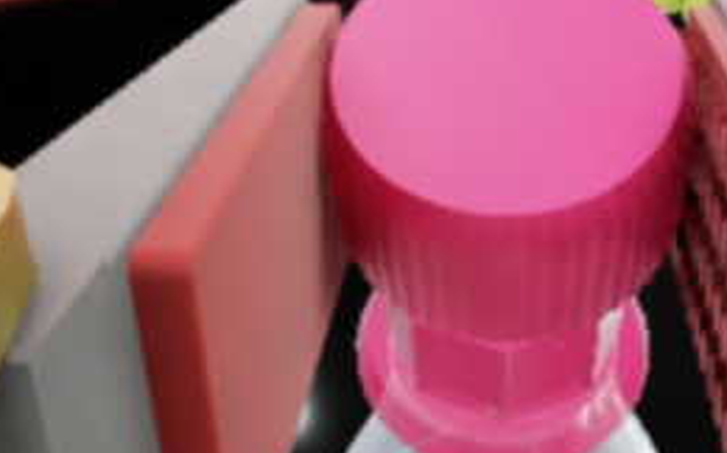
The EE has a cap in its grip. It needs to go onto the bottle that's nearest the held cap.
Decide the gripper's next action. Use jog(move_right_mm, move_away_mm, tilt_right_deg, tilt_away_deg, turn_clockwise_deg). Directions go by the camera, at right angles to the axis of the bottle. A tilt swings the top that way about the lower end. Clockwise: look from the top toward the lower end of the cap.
jog(-0.3, 2.4, 1, 6, 0)
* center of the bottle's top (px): [504, 247]
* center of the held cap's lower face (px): [508, 193]
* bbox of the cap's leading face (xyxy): [339, 60, 679, 342]
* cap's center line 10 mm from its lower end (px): [507, 119]
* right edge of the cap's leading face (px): [679, 194]
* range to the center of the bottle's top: 11.7 cm
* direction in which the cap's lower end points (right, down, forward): [0.00, 0.41, 0.91]
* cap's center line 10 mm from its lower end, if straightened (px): [509, 109]
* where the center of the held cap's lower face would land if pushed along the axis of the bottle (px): [507, 266]
